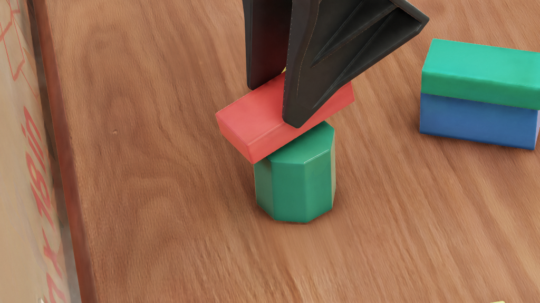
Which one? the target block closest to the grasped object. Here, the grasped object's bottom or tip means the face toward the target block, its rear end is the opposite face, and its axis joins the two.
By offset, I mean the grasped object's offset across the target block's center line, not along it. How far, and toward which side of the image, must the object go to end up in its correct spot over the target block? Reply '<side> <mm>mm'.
right 2.2mm

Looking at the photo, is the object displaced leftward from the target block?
Yes

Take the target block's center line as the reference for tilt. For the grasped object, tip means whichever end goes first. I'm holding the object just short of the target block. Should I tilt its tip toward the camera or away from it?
Toward the camera.

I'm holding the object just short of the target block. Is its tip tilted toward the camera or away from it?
Away from the camera.

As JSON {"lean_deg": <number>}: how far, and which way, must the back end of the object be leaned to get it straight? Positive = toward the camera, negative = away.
{"lean_deg": -5}

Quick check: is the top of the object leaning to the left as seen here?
Yes.

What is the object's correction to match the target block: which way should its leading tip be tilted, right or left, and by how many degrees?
Left, 7 degrees

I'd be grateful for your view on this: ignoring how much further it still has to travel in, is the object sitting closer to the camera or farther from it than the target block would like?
farther

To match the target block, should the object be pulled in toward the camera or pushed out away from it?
Pulled in

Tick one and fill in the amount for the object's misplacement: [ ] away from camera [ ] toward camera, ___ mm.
Away from camera, 5.8 mm
